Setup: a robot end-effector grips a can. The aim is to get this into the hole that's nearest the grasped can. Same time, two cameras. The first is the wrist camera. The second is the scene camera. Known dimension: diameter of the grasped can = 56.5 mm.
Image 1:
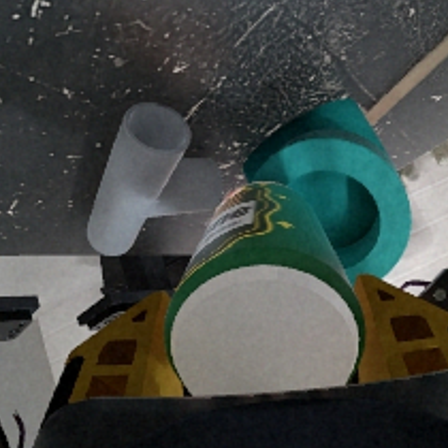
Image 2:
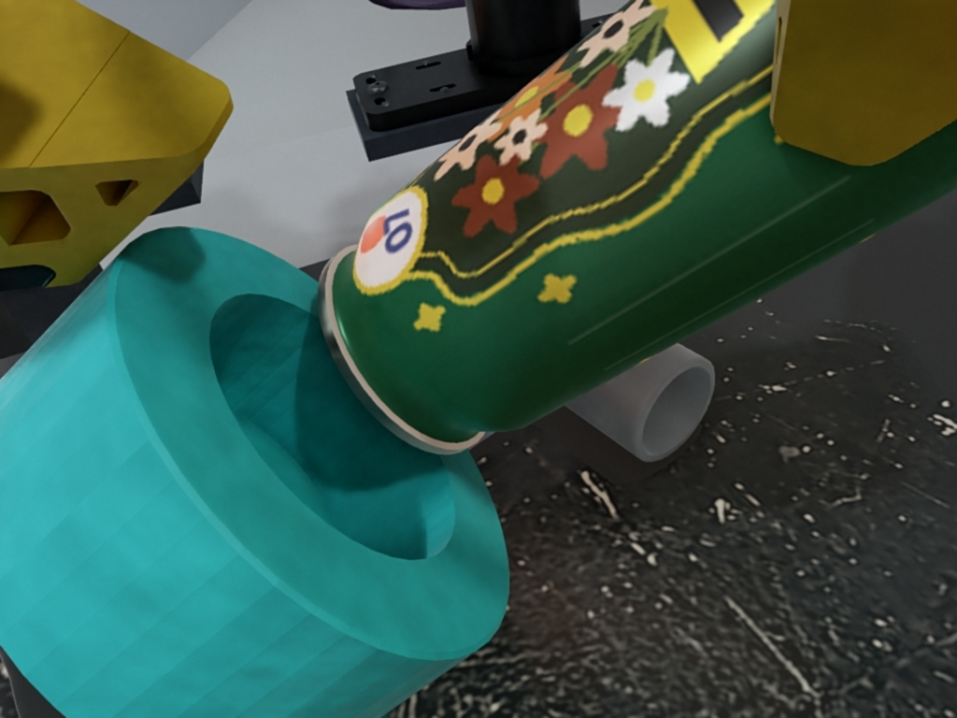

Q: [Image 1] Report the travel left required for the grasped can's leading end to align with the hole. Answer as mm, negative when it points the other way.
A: -30
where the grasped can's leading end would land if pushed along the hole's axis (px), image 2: (385, 368)
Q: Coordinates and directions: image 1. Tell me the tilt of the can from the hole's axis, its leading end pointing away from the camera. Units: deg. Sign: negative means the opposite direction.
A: 10
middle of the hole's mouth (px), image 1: (326, 223)
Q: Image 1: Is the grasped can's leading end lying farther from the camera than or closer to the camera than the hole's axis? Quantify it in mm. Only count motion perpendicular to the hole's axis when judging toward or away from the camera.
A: 14 mm farther
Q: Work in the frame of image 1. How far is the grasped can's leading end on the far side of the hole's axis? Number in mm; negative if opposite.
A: 14
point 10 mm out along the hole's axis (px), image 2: (383, 385)
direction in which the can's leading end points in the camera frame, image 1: [-0.01, -0.36, 0.93]
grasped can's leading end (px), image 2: (407, 349)
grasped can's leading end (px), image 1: (264, 228)
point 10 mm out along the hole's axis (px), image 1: (324, 230)
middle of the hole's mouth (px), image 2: (345, 418)
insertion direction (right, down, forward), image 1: [0.22, -0.45, 0.87]
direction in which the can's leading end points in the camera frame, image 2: [-0.75, 0.47, 0.46]
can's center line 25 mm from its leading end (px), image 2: (490, 292)
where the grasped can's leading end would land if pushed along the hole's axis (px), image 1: (267, 223)
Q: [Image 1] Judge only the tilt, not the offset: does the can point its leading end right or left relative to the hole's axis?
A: left
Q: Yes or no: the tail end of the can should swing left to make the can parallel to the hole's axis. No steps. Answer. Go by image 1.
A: yes
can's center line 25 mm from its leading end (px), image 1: (264, 242)
